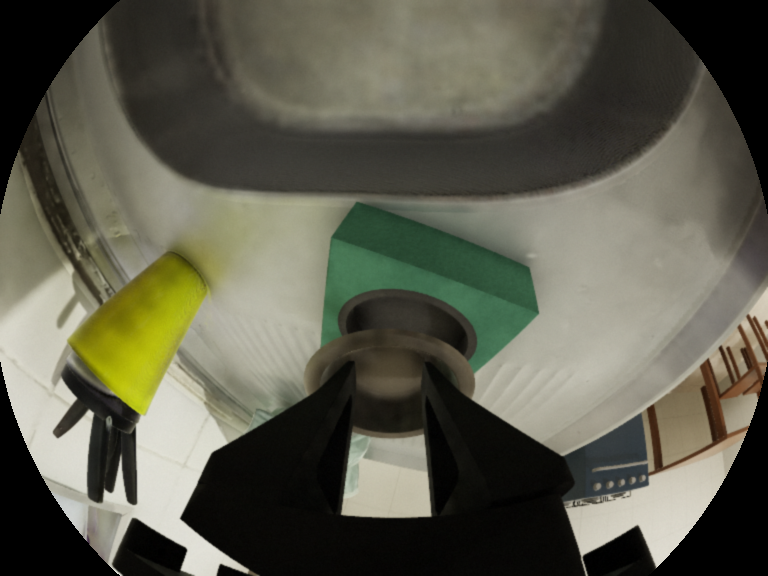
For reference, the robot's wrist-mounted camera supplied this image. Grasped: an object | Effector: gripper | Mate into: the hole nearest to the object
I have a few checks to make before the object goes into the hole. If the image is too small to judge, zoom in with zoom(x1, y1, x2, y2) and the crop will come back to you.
zoom(270, 230, 490, 450)
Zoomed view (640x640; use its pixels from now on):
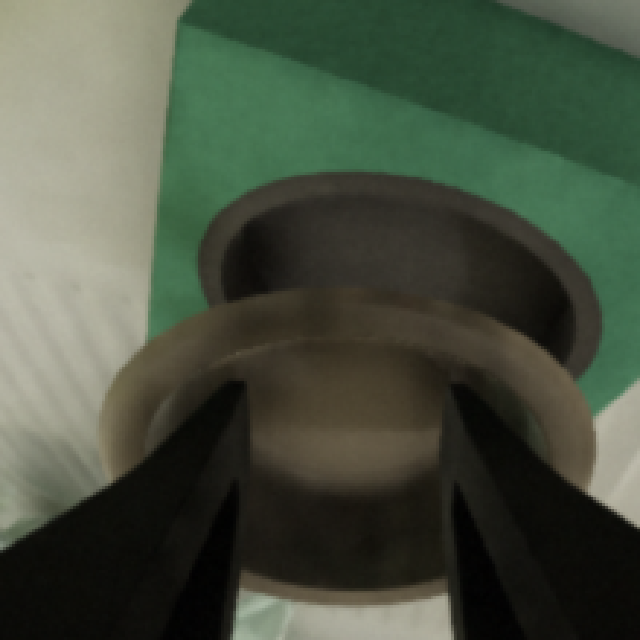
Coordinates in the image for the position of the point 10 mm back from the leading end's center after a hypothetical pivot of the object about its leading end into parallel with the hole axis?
[333, 456]
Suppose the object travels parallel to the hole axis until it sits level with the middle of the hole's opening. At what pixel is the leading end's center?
[363, 347]
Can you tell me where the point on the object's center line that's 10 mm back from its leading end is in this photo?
[346, 448]
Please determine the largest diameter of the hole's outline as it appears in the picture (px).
361
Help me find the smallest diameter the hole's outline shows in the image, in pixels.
207
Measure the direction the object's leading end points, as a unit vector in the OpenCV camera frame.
[0.05, -0.48, 0.88]
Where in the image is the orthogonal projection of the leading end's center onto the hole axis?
[379, 376]
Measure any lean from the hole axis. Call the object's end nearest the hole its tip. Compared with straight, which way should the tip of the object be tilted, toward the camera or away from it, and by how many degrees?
Toward the camera, 18°
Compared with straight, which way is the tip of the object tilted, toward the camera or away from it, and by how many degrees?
Away from the camera, 18°
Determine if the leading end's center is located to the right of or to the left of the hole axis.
Left
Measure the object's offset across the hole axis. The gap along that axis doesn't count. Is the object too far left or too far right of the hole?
left
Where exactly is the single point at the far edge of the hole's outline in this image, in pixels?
[370, 401]
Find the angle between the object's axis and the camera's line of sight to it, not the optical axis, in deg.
46
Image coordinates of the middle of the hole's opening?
[393, 320]
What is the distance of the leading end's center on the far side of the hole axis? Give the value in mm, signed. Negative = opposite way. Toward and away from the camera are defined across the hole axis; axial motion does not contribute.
10
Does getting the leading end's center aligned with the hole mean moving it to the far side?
No
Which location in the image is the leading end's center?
[348, 399]
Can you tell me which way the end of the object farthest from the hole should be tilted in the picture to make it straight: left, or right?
Left
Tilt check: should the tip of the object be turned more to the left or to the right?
right
